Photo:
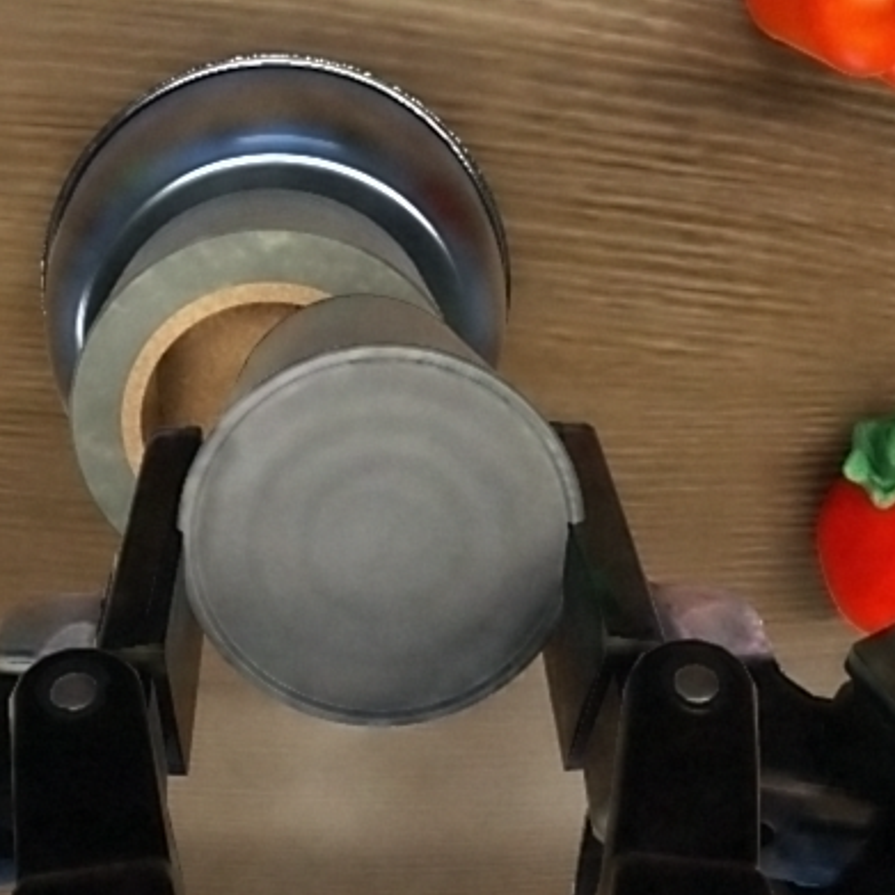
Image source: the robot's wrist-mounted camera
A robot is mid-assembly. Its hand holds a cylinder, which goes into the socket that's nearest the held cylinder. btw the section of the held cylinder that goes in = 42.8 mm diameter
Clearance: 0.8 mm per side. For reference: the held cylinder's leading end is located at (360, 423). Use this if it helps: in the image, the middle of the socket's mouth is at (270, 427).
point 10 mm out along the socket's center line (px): (269, 450)
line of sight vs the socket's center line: 22.1 deg
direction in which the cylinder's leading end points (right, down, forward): [0.04, -0.07, 1.00]
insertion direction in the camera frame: [0.00, -0.25, 0.97]
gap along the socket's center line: 6 mm
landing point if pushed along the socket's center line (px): (357, 409)
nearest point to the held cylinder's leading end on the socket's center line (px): (269, 442)

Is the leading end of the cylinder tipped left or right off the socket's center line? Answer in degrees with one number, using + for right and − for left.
+1.4

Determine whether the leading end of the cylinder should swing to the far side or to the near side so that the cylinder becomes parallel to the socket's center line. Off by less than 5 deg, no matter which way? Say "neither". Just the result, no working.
near side

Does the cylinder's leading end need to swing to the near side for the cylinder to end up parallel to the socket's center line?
yes

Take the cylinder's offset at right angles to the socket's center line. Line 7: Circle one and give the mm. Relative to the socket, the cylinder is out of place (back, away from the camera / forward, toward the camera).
Forward, toward the camera, 2 mm

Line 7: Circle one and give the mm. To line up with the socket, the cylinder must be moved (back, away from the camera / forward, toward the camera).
Back, away from the camera, 2 mm
